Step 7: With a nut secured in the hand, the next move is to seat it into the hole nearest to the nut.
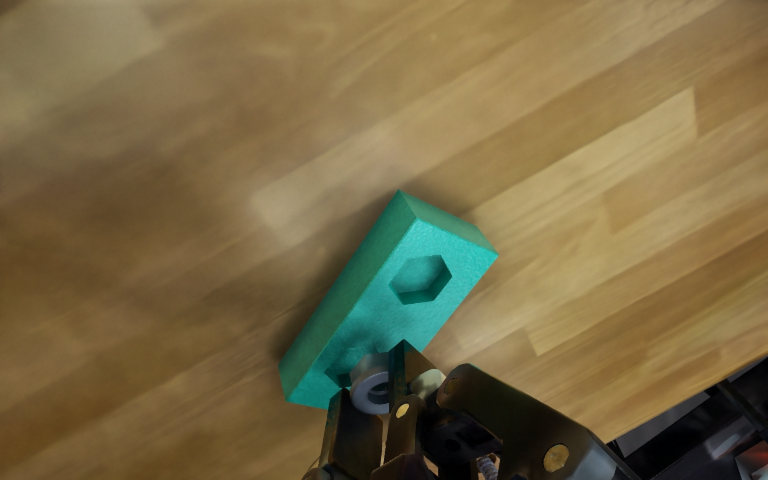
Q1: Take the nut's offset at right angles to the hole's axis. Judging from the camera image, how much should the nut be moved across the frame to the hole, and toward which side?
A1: 7.3 mm toward the left
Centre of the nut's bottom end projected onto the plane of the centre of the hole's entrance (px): (371, 354)
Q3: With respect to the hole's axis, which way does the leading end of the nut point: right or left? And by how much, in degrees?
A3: 4.4° right
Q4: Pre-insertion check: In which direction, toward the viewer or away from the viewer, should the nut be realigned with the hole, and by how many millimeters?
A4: Away from the viewer, 3.4 mm
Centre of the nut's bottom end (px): (376, 369)
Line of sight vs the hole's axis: 49.2°
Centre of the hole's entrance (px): (355, 367)
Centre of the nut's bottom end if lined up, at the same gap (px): (360, 381)
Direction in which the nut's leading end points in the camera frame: [-0.22, -0.58, 0.79]
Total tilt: 4.4°
